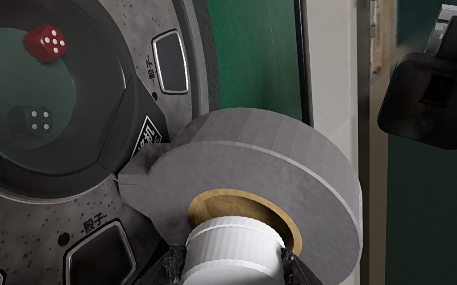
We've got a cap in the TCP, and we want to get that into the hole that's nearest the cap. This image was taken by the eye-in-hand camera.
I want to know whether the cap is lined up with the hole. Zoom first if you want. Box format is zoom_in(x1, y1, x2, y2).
zoom_in(150, 85, 350, 285)
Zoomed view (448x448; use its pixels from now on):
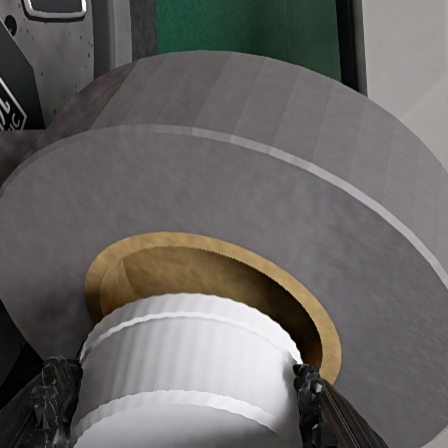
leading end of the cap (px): (191,367)
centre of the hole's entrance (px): (206,330)
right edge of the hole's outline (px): (317,375)
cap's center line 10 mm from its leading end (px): (187,432)
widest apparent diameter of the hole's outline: 235 px
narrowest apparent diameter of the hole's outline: 139 px
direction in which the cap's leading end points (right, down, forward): [0.06, -0.56, 0.83]
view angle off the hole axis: 54 degrees
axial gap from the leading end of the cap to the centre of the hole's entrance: 6.5 mm
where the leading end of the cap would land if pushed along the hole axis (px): (204,331)
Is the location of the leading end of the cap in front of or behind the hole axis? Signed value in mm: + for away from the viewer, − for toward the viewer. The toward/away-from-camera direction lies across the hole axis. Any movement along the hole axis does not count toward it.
+0.2
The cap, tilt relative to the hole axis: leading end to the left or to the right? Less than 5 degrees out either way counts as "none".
left
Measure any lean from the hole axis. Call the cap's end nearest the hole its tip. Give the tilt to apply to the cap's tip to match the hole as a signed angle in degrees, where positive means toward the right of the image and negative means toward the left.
+14°
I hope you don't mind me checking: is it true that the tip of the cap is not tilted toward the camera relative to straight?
Yes
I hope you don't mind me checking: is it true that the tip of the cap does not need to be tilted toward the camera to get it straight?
No
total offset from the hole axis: 0.3 mm
